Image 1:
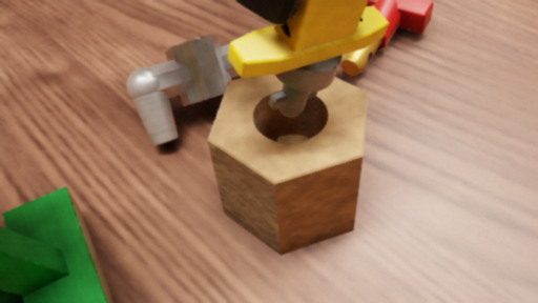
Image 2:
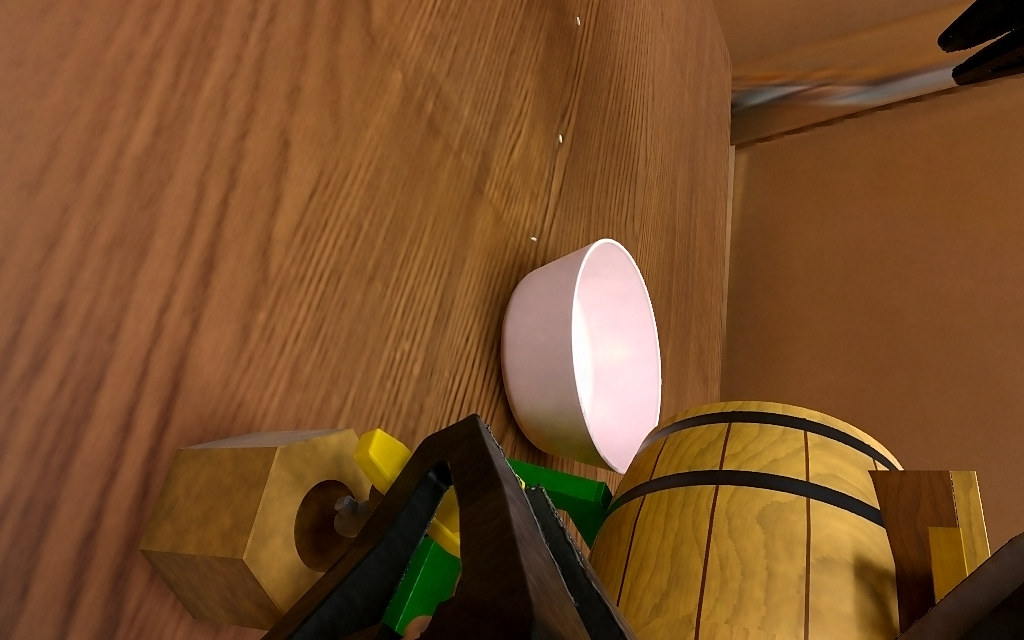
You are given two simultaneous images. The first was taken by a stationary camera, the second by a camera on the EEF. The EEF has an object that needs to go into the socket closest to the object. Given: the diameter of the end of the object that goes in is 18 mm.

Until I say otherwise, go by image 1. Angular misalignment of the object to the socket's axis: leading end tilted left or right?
left
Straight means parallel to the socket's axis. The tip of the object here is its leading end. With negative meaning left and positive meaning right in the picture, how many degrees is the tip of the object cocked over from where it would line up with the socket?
-14°
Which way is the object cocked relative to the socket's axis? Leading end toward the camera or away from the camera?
away
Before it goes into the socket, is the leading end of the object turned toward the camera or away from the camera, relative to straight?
away
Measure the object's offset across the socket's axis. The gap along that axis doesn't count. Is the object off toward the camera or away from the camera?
toward the camera
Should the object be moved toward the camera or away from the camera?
away from the camera
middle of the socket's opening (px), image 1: [290, 114]
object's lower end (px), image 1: [289, 110]
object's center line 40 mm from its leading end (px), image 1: [323, 3]
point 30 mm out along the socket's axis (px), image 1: [287, 34]
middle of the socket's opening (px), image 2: [328, 525]
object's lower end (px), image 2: [341, 524]
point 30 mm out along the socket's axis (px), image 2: [419, 530]
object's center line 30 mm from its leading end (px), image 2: [429, 497]
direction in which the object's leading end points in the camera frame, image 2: [-0.83, 0.35, 0.44]
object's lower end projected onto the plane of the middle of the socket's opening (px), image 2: [332, 523]
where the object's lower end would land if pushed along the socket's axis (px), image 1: [289, 118]
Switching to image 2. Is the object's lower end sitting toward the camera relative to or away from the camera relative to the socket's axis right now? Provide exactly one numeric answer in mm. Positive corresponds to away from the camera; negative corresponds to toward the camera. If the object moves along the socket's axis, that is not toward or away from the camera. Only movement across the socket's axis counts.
+1.5
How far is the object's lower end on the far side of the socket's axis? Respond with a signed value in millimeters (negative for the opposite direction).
+1.5
